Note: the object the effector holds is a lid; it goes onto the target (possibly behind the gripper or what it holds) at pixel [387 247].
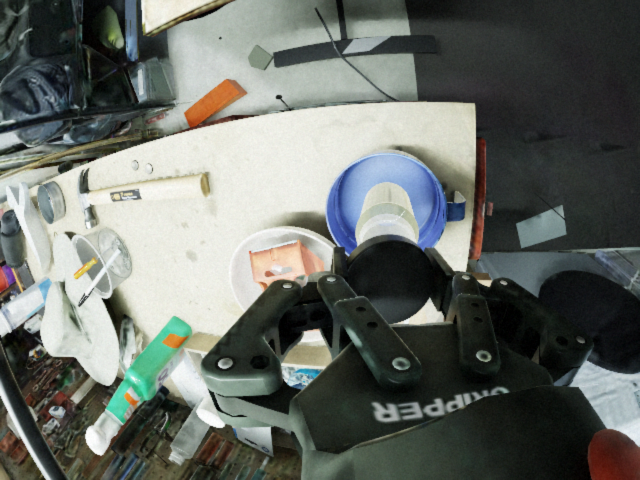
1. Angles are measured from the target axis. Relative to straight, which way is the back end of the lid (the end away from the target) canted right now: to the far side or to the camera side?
Camera side
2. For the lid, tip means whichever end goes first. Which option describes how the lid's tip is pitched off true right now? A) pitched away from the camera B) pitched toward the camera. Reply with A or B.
A
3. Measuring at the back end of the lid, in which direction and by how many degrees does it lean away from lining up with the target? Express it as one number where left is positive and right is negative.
-11°
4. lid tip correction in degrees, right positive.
11
